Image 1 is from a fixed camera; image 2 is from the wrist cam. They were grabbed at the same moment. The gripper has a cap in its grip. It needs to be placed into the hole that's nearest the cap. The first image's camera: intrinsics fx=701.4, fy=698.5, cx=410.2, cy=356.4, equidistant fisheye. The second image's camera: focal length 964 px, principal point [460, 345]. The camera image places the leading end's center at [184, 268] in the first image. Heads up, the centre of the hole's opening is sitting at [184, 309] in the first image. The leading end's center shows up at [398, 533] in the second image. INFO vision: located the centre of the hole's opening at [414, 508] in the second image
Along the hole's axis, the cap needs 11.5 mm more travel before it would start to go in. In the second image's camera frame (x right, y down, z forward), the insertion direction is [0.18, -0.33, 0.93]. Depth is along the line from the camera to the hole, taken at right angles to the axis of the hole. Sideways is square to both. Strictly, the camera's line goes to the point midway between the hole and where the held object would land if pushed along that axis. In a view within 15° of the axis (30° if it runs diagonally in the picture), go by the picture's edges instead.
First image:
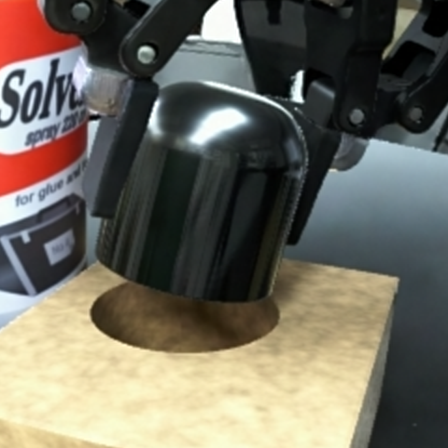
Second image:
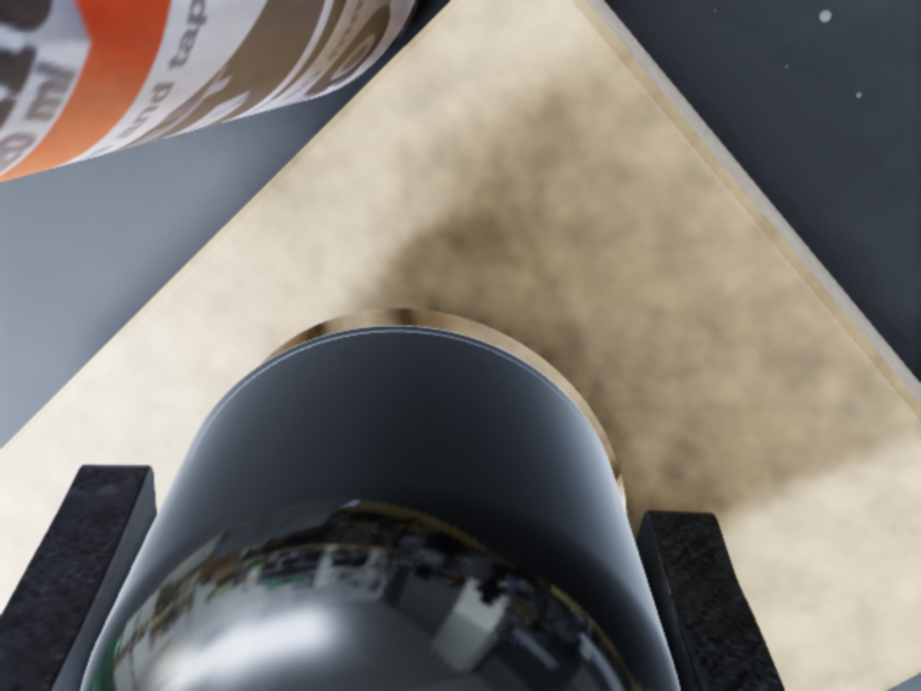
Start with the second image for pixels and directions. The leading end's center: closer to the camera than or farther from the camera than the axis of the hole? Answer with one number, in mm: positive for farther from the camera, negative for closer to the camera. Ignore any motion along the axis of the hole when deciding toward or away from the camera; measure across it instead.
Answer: -3
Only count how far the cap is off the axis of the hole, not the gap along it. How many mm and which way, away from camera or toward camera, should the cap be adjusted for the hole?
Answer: 3 mm away from the camera.
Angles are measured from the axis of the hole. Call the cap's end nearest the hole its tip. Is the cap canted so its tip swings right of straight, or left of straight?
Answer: Left
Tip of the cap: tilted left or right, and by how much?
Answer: Left by 12°
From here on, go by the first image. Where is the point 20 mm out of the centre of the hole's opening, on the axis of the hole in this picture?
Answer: [187, 243]
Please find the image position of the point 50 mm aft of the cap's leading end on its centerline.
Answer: [231, 96]
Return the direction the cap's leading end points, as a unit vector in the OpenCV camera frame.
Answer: [-0.32, 0.90, 0.30]
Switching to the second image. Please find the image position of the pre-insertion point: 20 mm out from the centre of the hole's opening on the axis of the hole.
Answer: [373, 594]
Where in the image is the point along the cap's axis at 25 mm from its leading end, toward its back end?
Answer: [388, 674]
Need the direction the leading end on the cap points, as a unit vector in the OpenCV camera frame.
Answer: [-0.02, -0.36, 0.93]
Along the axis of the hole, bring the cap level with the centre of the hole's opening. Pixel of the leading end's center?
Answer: [419, 488]
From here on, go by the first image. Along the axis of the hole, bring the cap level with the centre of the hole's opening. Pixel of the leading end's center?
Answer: [182, 305]
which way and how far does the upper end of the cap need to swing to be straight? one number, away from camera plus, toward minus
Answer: -4°
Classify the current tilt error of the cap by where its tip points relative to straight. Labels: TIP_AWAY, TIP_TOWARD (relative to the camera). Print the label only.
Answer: TIP_TOWARD
